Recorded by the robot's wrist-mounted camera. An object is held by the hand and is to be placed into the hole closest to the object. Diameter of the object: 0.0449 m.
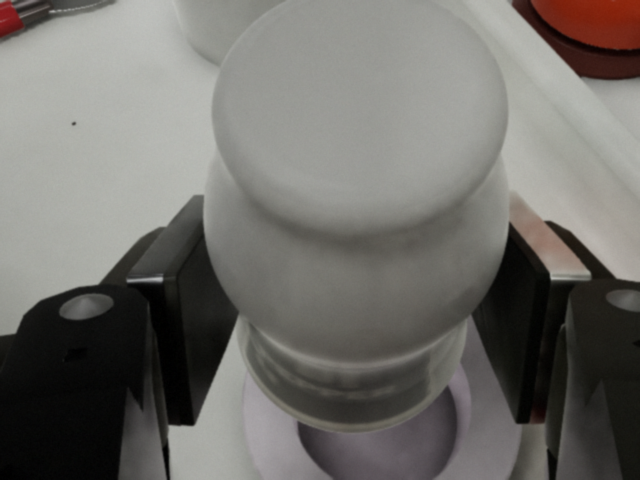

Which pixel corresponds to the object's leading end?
(350, 314)
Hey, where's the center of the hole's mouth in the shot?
(379, 396)
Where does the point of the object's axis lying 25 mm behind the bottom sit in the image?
(352, 266)
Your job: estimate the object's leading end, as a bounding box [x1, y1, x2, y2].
[236, 214, 464, 433]
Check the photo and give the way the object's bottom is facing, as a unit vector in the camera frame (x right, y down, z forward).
[0.03, 0.42, 0.91]
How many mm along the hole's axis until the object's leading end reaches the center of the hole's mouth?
Unclear from nearly end-on: about 39 to 56 mm. A side view would settle it.
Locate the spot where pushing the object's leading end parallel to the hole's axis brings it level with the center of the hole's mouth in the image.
(350, 374)
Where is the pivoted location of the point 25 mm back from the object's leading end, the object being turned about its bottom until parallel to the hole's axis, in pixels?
(350, 258)
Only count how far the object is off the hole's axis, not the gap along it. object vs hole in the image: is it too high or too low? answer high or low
high
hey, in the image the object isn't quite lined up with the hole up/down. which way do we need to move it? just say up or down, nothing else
down
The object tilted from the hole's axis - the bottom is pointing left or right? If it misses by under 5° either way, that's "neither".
neither
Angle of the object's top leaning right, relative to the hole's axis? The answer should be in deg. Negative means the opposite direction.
1
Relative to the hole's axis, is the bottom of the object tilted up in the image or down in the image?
up
